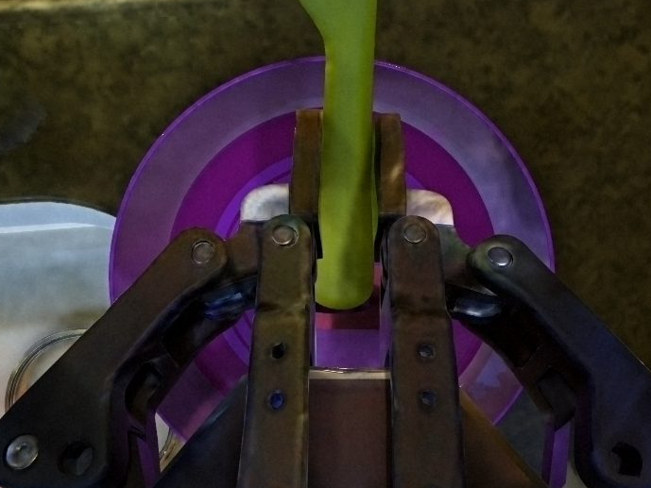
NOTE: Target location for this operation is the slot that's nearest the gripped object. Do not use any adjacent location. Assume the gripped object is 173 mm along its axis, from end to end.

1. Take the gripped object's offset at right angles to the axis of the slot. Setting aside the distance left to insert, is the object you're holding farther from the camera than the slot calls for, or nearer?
Nearer
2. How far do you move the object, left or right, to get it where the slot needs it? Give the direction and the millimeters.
1.9 mm left
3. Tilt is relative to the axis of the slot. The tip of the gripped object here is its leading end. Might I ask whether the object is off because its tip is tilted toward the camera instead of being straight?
Yes
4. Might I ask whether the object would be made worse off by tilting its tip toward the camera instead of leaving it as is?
Yes
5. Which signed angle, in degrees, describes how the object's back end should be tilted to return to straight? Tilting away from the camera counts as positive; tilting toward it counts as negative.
-7.0°
